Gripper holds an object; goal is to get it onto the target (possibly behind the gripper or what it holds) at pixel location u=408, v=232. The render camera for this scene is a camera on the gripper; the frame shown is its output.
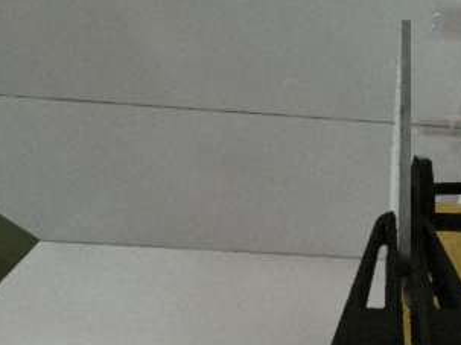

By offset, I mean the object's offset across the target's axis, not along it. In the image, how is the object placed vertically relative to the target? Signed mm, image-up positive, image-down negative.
+23 mm
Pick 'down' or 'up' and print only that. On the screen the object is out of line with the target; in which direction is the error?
up
